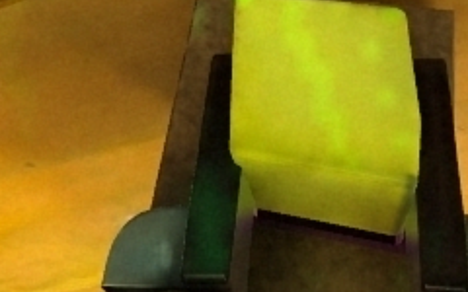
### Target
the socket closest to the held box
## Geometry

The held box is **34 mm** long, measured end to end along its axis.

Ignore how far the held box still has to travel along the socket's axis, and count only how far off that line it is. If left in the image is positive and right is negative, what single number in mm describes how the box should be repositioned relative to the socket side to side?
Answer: -0.6 mm
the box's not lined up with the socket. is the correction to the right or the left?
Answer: to the right
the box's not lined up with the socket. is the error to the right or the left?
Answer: to the left
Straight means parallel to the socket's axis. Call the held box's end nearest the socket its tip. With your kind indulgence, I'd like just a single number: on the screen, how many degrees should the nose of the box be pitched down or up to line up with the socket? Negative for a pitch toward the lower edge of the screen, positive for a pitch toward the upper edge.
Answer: +4°
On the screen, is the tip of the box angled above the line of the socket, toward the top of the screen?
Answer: No
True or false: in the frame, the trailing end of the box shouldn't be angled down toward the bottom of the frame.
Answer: False
